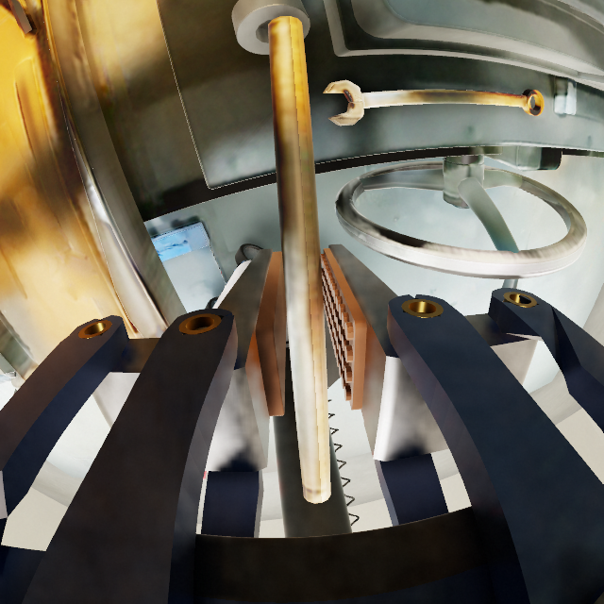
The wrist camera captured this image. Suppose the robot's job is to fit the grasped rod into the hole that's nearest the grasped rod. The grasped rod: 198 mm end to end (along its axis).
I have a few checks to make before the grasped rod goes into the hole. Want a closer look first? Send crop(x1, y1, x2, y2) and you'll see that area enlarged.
crop(210, 0, 340, 130)
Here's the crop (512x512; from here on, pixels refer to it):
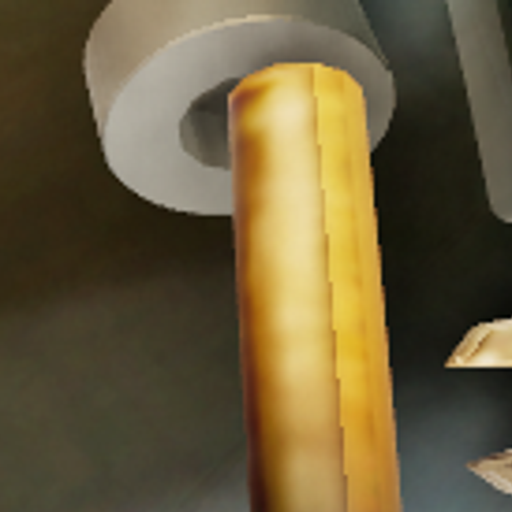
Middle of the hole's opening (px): (251, 123)
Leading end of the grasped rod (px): (295, 102)
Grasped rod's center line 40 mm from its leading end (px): (320, 439)
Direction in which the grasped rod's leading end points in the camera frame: [-0.07, -0.97, -0.22]
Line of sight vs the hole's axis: 43°
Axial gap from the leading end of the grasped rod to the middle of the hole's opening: 4.1 mm
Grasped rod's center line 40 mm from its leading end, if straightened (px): (398, 399)
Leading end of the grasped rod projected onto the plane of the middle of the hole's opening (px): (286, 78)
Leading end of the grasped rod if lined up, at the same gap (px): (258, 147)

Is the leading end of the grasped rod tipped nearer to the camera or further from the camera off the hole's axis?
Nearer

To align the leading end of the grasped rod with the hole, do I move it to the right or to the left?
Left

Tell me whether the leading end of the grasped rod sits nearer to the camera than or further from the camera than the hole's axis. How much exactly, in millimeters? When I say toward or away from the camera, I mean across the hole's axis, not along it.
Nearer, 5.1 mm

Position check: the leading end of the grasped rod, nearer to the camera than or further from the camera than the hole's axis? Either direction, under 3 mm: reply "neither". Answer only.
Nearer

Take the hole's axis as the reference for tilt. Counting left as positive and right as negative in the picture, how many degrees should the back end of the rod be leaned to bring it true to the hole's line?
-11°

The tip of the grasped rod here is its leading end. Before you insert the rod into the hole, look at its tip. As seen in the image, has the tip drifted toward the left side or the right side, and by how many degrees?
The right side, 11 degrees
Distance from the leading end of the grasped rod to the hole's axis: 7.0 mm
